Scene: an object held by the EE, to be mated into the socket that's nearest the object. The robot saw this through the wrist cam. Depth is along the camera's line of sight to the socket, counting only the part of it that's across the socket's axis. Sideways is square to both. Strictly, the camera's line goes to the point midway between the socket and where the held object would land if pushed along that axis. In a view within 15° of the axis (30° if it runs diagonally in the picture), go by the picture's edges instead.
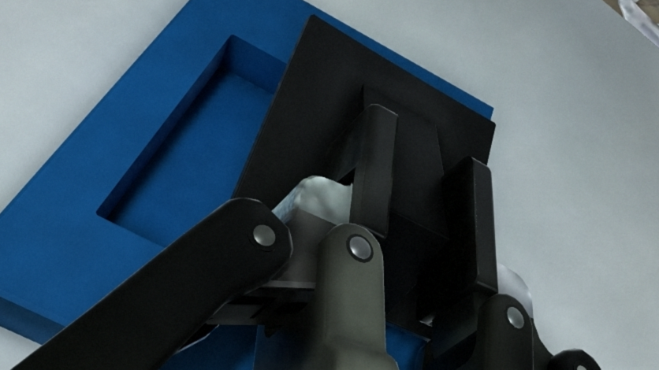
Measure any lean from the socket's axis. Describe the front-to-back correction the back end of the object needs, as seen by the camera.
Leaning away from the camera
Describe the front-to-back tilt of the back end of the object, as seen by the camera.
Leaning toward the camera
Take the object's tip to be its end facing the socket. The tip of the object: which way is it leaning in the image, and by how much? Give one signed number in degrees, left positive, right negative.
14°
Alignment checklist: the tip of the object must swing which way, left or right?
right
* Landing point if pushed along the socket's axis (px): (352, 203)
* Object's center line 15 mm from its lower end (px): (401, 164)
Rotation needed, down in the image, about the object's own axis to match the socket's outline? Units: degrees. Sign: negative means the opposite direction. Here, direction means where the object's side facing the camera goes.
-9
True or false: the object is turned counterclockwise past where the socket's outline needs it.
True
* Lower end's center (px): (370, 179)
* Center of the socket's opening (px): (284, 170)
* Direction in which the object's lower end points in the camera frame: [-0.59, 0.34, 0.74]
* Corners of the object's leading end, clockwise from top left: (304, 19), (487, 127), (440, 348), (206, 252)
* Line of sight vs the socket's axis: 34°
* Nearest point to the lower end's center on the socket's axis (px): (300, 144)
